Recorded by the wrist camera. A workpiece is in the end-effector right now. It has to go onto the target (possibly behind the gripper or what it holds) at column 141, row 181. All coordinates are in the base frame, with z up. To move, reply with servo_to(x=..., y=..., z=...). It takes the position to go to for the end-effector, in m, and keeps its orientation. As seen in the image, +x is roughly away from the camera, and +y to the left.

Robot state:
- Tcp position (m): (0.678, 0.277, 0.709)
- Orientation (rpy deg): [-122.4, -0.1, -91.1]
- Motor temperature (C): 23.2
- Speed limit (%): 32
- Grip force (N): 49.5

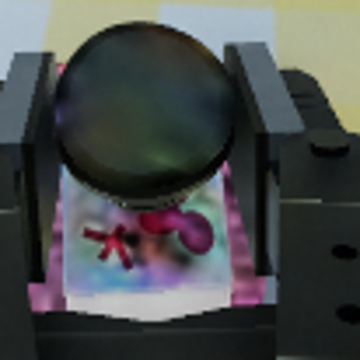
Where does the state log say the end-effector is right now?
(0.678, 0.277, 0.709)
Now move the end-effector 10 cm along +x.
servo_to(x=0.778, y=0.277, z=0.709)
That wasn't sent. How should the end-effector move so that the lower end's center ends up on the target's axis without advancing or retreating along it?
servo_to(x=0.676, y=0.277, z=0.709)
